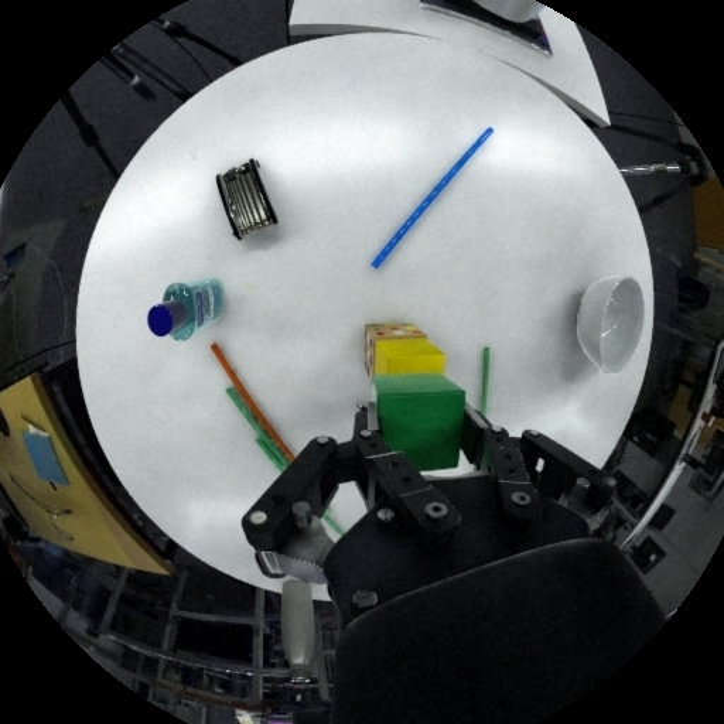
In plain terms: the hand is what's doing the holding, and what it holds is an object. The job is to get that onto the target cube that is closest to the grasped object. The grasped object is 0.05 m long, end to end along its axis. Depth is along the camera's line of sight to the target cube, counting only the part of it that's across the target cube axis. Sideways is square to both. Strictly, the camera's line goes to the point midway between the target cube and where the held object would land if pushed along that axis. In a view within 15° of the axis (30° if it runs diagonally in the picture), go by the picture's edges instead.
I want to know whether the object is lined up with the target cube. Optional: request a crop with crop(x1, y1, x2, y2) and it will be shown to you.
crop(310, 310, 500, 500)
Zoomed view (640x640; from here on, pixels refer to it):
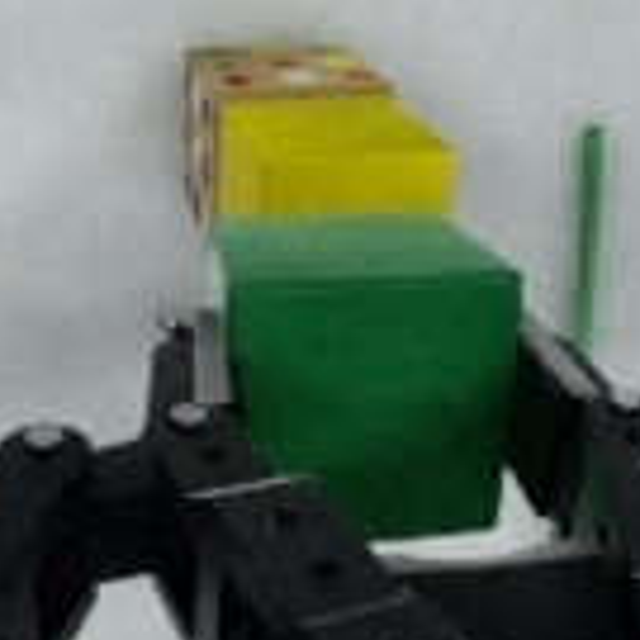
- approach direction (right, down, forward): [-0.15, -0.35, 0.93]
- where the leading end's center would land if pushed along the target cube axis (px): [290, 266]
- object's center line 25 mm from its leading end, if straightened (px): [361, 387]
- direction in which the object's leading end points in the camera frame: [-0.02, -0.16, 0.99]
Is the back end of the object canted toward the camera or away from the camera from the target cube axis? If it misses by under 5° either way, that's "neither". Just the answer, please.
toward
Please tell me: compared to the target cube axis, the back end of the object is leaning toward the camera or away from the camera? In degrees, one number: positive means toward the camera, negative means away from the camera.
13
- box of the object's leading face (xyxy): [209, 210, 438, 432]
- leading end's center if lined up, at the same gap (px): [398, 306]
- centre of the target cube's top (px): [356, 251]
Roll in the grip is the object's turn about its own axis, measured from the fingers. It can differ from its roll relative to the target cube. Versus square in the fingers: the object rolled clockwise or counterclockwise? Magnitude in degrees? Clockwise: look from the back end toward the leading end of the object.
1° counterclockwise
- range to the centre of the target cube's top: 22.8 cm
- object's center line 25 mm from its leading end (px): [347, 366]
